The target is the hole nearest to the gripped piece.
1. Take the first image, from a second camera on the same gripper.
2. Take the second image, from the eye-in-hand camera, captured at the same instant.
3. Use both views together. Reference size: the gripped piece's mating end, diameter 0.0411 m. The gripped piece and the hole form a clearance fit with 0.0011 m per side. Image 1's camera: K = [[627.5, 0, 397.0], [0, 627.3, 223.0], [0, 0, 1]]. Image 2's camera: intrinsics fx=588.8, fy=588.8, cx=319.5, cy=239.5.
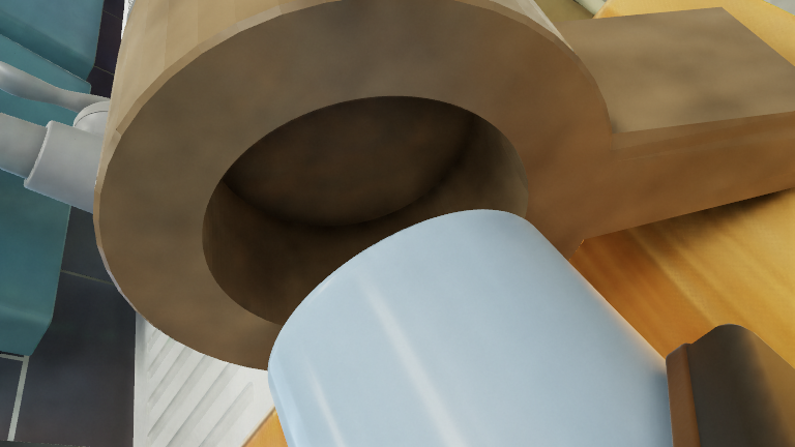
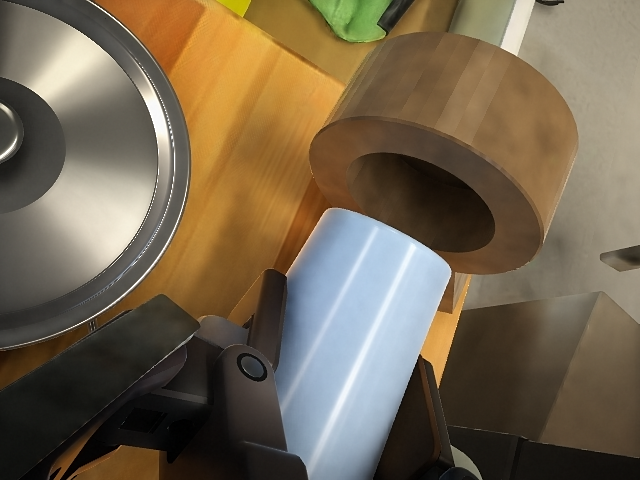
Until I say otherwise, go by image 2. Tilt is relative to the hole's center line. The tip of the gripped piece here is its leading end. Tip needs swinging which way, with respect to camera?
Away from the camera.
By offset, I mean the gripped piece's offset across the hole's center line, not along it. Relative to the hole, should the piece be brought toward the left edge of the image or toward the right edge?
It should be brought toward the right edge.
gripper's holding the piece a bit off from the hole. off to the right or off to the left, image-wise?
to the left
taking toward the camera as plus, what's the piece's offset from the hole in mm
-3 mm
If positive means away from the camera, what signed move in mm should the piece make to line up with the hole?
-3 mm
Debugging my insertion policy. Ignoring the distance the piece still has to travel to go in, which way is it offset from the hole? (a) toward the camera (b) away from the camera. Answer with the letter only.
b
